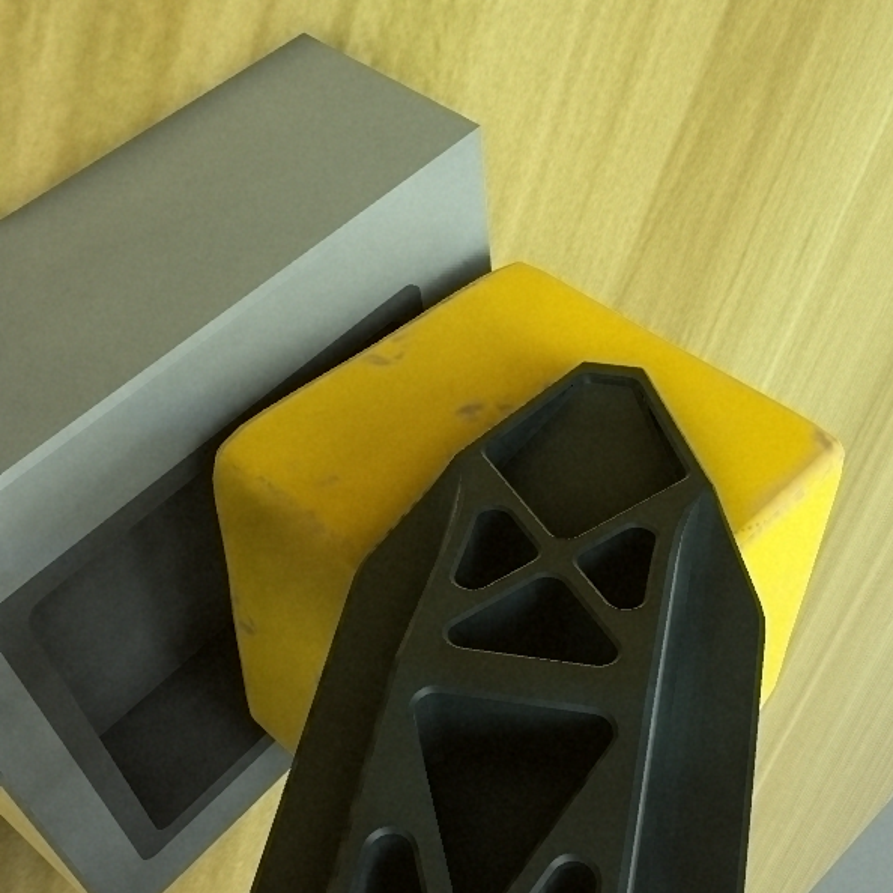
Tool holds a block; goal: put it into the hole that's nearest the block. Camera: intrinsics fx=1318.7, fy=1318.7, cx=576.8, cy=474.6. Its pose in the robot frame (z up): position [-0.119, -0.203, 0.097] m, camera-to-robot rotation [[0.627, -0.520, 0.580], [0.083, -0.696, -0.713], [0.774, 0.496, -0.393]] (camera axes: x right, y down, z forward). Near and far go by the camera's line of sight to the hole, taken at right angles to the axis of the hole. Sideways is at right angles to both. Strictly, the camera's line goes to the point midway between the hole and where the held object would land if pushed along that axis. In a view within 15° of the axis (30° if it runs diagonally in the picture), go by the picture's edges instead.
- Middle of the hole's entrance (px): [274, 586]
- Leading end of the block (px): [379, 486]
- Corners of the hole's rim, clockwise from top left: [21, 614], [401, 312], [440, 568], [159, 834]
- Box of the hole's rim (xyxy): [21, 312, 440, 834]
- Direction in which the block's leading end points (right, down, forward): [-0.76, -0.50, 0.41]
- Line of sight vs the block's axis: 59°
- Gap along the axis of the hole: 3.4 mm
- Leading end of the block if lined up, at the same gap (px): [297, 604]
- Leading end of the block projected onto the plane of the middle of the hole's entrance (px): [355, 470]

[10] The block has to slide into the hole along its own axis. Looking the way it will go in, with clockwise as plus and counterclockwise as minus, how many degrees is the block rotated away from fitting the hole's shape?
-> +8°

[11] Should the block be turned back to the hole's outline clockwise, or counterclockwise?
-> counterclockwise

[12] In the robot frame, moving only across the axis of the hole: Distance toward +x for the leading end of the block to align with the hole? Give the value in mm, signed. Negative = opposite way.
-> -12.0

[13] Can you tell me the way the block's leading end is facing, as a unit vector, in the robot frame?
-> [0.02, -0.01, -1.00]

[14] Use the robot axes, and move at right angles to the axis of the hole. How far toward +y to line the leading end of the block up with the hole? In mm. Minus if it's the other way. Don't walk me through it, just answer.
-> -8.4

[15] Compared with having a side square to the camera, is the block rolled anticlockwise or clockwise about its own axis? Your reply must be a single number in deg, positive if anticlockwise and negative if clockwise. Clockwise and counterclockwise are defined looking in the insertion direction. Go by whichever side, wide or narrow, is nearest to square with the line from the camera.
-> -33

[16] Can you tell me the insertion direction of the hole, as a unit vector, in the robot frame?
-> [0.00, 0.00, -1.00]

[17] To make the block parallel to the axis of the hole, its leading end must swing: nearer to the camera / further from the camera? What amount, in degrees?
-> Nearer, 1°

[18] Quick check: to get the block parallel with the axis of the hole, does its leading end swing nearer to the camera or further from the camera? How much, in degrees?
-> Nearer, 1°

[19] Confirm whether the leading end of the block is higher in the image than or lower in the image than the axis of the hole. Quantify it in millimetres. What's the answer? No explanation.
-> Higher, 14.5 mm
